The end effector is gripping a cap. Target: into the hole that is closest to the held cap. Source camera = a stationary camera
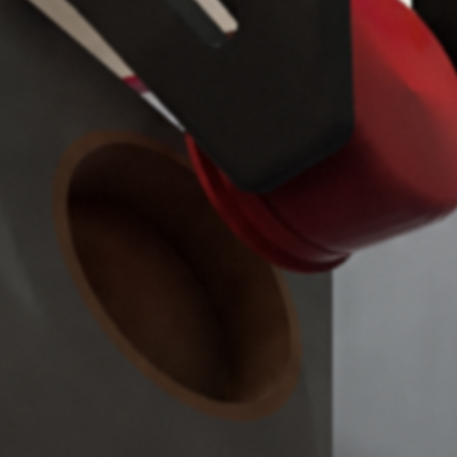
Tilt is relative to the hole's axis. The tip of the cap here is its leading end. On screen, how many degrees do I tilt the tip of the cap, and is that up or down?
10.1°, down
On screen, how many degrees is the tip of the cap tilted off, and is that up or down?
10.1°, up
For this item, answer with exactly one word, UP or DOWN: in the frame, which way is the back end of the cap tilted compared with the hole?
DOWN
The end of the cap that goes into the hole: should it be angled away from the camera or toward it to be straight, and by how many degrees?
Toward the camera, 11.0°
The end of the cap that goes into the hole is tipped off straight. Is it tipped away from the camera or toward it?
away
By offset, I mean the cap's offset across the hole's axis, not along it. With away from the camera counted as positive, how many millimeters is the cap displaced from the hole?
7 mm
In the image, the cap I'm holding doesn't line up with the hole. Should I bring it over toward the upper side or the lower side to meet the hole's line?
lower
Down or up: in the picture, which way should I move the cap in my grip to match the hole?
down
